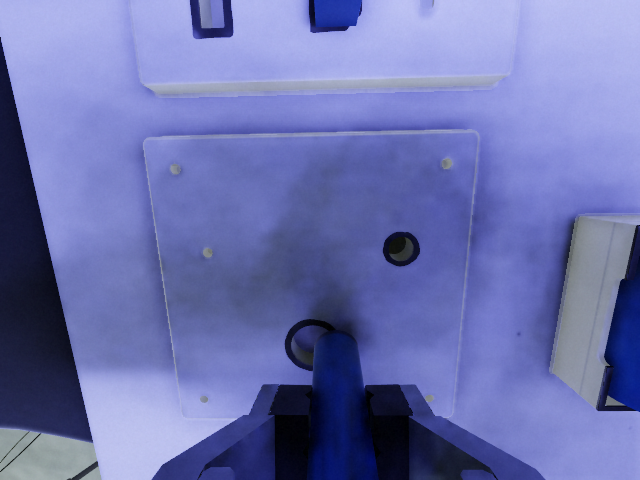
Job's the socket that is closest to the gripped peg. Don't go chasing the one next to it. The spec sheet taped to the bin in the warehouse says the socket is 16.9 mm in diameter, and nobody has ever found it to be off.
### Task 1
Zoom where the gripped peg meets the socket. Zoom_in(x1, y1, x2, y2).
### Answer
zoom_in(200, 260, 420, 480)
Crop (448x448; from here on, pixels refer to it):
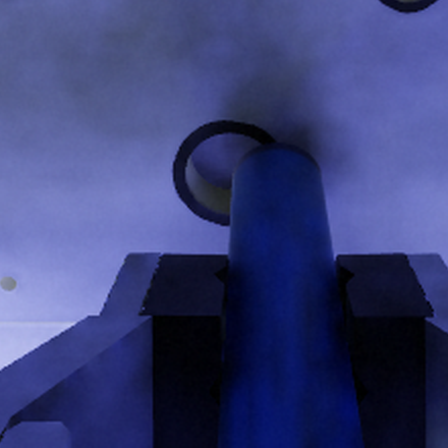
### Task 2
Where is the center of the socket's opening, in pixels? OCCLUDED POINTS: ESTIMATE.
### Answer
(231, 174)
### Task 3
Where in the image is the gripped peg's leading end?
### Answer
(276, 177)
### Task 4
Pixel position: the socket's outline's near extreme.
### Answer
(230, 132)
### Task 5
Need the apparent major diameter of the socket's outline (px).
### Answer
91
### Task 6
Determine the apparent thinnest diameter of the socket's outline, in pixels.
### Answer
81
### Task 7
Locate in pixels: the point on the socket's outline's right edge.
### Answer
(277, 175)
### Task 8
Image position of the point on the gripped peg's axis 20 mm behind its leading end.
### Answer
(280, 271)
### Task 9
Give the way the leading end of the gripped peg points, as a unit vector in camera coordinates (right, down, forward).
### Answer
[0.02, -0.34, 0.94]
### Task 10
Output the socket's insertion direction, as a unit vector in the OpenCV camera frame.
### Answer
[0.02, -0.21, 0.98]
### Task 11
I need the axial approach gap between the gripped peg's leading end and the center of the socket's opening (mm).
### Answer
3
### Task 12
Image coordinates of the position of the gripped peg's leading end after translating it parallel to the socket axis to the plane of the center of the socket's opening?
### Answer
(276, 169)
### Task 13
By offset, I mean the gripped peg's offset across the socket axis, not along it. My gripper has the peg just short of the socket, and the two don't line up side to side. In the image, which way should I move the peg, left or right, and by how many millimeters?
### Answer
Left, 8 mm
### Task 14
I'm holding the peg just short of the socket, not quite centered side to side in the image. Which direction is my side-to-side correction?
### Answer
Leftward.
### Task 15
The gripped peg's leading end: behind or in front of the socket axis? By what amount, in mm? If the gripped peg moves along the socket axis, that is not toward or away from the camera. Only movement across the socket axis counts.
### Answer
1 mm in front
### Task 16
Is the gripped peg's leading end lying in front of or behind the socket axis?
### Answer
in front
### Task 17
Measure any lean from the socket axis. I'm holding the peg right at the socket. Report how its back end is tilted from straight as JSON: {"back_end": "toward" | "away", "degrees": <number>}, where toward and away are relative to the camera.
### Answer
{"back_end": "away", "degrees": 7}
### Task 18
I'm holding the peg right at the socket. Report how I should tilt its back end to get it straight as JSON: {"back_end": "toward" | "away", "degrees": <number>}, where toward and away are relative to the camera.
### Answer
{"back_end": "toward", "degrees": 7}
